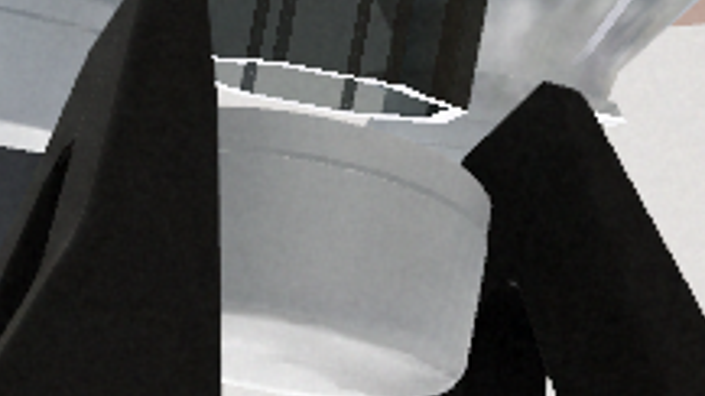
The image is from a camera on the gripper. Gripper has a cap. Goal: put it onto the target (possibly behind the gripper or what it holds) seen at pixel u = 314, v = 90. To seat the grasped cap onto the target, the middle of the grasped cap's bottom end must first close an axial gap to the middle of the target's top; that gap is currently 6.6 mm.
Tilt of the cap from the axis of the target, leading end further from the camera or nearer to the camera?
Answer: further

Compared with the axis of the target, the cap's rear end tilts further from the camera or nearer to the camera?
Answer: nearer

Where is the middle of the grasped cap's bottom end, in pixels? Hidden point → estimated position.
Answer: (299, 173)

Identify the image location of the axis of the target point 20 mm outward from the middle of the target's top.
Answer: (266, 349)

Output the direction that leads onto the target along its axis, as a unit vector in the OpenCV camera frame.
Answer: [0.19, -0.98, 0.05]

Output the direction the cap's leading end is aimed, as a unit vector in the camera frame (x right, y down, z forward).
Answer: [0.20, -0.94, 0.26]

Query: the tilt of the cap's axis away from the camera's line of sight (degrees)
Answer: 72.5 deg

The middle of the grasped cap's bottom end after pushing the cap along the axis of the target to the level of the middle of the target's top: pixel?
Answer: (315, 87)

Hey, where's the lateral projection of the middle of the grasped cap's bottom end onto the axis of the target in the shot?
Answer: (298, 175)
